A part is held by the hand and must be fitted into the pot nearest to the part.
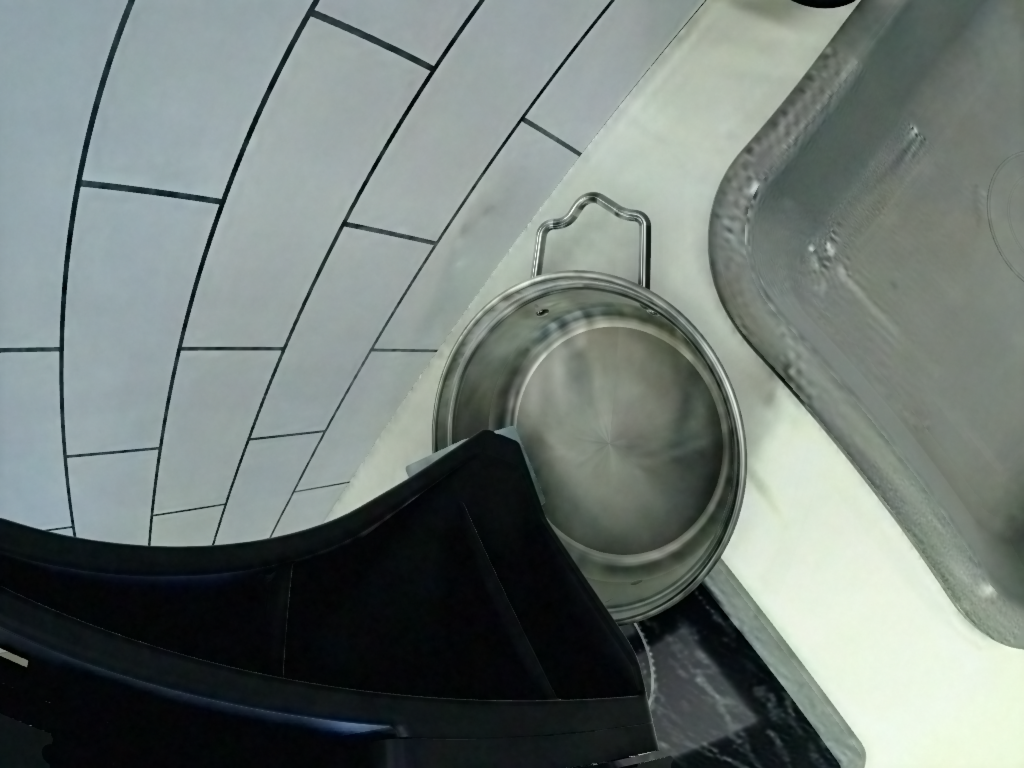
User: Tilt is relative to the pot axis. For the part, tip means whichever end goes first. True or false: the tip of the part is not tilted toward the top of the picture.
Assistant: False
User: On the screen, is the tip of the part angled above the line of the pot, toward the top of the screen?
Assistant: Yes
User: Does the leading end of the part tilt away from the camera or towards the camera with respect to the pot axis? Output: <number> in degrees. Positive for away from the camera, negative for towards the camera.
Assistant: 2
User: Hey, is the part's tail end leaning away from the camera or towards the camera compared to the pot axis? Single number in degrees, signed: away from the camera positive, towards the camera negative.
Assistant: -2
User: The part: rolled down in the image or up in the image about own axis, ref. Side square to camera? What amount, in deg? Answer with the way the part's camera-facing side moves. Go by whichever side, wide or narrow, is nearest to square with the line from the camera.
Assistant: Down, 1°
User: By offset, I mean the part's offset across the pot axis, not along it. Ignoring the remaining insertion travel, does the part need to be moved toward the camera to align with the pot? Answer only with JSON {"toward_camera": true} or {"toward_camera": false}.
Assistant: {"toward_camera": true}
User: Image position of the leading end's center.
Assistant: (500, 475)
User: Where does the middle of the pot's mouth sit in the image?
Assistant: (560, 457)
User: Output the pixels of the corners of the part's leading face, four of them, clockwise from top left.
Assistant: (456, 450), (515, 423), (547, 502), (486, 522)
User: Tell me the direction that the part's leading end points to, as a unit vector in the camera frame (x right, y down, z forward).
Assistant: [0.56, -0.10, 0.82]
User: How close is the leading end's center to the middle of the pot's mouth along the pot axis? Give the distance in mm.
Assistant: 2 mm
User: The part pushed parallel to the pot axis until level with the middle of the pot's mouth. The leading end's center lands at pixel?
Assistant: (505, 474)
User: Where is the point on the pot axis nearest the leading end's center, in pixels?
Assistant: (555, 458)
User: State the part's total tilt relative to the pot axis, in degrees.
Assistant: 5°
